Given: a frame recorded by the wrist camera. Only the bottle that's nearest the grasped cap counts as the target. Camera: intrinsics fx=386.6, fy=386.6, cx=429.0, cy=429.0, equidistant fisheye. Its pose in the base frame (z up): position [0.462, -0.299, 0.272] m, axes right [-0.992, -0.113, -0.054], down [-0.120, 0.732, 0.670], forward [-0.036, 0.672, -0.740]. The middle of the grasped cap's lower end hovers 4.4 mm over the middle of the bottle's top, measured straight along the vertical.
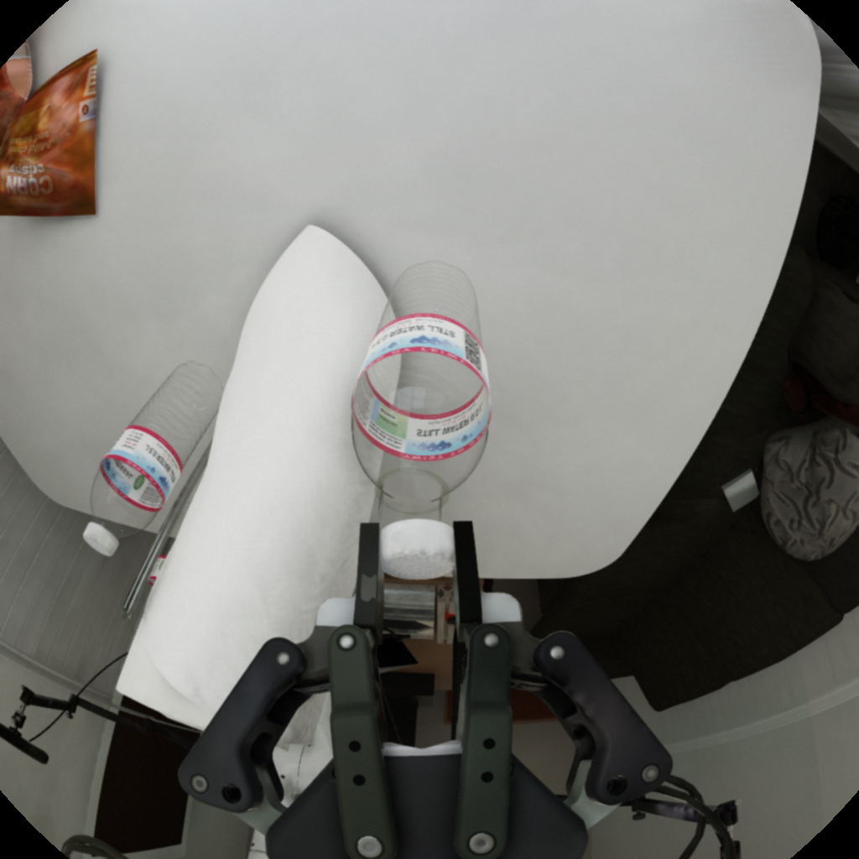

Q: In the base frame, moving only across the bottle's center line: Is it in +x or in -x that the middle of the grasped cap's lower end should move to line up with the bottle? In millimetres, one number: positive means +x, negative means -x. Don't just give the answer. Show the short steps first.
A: Move right ≈ -3.7 mm, along [-1.00, -0.03, 0.00]
Move away from the camera ≈ -6.6 mm, along [-0.03, 1.00, 0.00]
x: -3.7 × -1.0 + -6.6 × -0.03 = 3.9 mm
Answer: 3.9
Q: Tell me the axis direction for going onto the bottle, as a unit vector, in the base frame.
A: [0.00, 0.00, -1.00]
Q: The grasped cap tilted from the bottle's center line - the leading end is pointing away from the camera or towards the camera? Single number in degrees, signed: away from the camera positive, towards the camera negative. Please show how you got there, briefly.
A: Leading end at (417, 537)
10 mm back along its center line: (418, 562)
If it were straight, that would be at (415, 561)
The difference has a component of 1.1 px away from the camera
At about 1.34 px/mm, that's 1.1 / 1.34 = 0.8 mm
Its tail end leans asin(0.8 / 10) = 5° that way, so its leading end points towards the camera
Answer: -5
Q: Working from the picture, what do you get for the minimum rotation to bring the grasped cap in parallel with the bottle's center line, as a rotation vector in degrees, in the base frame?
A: [5, 5, 0]
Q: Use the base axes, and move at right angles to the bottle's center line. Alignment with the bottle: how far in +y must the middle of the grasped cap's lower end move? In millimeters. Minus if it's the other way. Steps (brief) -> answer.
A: Move right ≈ -3.7 mm, along [-1.00, -0.03, 0.00]
Move away from the camera ≈ -6.6 mm, along [-0.03, 1.00, 0.00]
y: -3.7 × -0.03 + -6.6 × 1.0 = -6.5 mm
Answer: -6.5
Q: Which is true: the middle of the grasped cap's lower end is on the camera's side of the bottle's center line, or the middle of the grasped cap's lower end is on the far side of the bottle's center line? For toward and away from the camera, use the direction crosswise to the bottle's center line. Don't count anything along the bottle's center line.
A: Far side
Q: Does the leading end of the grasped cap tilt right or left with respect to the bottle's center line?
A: Left
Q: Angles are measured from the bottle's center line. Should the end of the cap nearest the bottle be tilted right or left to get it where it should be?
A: right
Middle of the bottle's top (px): (409, 516)
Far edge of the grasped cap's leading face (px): (415, 553)
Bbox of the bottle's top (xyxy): [378, 496, 441, 533]
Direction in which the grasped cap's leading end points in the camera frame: [-0.03, -0.74, 0.68]
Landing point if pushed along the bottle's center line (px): (418, 527)
